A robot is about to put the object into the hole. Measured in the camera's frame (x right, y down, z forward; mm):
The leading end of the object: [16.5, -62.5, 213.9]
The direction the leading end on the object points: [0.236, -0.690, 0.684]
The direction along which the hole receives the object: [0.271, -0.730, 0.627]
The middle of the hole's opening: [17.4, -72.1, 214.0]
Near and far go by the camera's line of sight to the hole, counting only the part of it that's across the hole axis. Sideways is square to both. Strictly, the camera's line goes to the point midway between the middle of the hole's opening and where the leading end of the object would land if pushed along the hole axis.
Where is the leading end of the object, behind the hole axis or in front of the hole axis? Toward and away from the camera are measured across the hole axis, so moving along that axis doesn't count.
Behind
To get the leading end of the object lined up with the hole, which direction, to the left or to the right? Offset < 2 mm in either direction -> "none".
Left
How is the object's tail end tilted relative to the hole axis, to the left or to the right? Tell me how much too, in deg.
1 deg right
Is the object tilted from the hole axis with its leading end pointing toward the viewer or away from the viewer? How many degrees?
4 deg away
